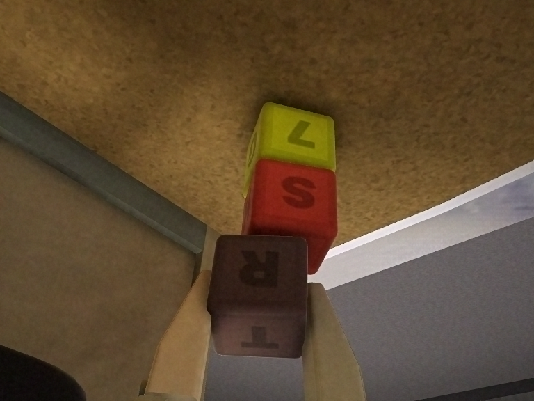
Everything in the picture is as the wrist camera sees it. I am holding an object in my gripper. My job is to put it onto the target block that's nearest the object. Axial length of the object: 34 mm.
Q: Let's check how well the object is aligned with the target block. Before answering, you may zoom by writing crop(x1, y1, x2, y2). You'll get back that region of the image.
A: crop(150, 130, 410, 390)
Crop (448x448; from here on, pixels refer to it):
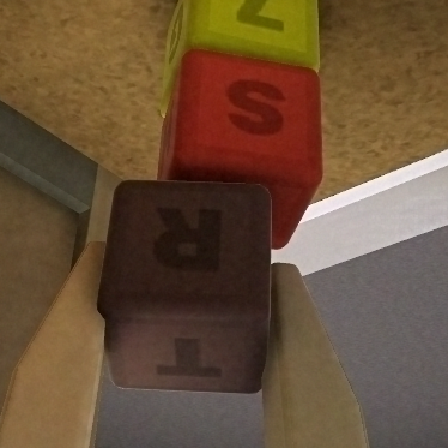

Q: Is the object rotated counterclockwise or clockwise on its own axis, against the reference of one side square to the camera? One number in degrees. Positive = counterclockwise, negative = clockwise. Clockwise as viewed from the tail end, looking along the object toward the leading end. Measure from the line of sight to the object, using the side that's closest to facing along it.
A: +4

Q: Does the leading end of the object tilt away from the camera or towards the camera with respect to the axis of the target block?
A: Away

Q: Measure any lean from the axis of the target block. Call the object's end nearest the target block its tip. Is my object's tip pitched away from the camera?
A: Yes.

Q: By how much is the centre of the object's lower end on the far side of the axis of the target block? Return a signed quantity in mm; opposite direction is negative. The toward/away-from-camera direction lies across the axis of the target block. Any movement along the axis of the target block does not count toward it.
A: 0

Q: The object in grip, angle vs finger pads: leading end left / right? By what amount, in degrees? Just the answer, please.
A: 0 deg

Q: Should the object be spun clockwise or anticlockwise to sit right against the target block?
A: clockwise

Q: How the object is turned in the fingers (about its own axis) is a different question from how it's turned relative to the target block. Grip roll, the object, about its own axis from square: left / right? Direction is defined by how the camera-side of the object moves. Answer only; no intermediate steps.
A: Left

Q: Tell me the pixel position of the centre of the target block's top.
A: (234, 210)

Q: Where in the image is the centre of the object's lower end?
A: (194, 222)

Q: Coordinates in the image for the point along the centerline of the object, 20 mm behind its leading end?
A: (188, 297)

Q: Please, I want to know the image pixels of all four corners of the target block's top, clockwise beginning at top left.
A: (178, 160), (321, 183), (283, 254), (155, 234)

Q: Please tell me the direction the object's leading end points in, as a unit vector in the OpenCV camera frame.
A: [0.06, -0.73, 0.68]

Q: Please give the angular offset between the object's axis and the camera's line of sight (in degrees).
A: 53

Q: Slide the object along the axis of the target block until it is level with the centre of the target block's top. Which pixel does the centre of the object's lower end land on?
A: (195, 207)

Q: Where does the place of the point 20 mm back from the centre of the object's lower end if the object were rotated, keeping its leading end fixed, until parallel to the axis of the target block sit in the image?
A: (189, 301)
